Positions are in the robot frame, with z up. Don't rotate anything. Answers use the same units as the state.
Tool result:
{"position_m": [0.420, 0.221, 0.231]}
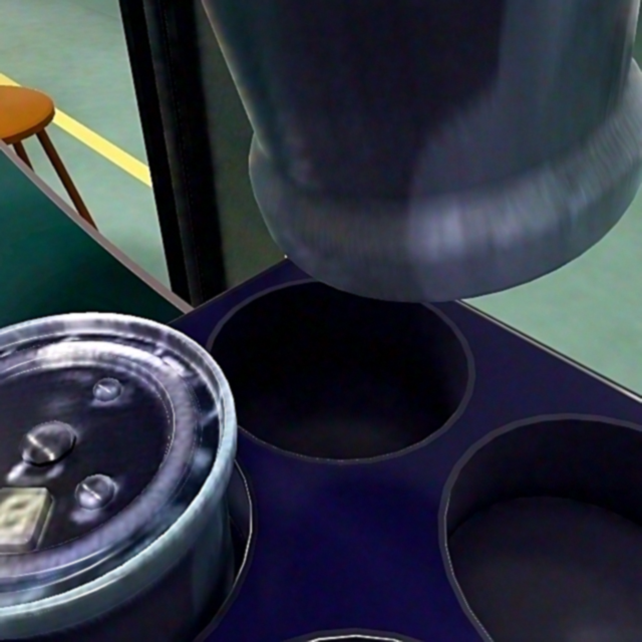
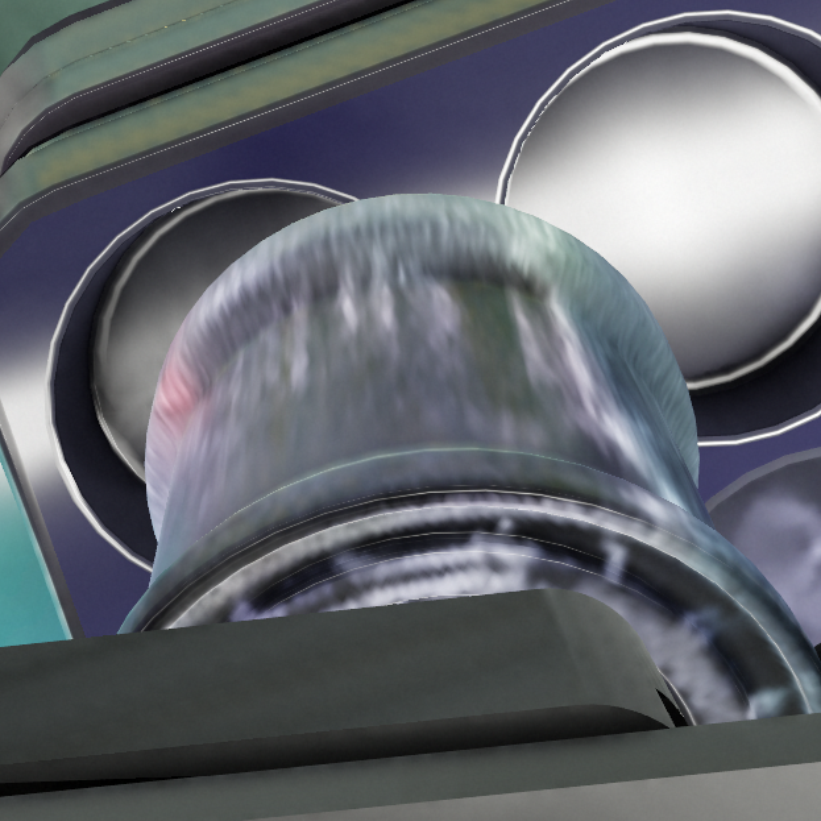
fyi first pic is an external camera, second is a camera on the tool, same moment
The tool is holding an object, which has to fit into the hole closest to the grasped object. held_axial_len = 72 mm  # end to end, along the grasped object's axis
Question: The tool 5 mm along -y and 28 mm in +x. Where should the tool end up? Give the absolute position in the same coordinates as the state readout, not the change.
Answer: [0.448, 0.216, 0.231]
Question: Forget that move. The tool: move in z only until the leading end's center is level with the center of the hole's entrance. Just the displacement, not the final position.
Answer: [0.000, 0.000, -0.070]
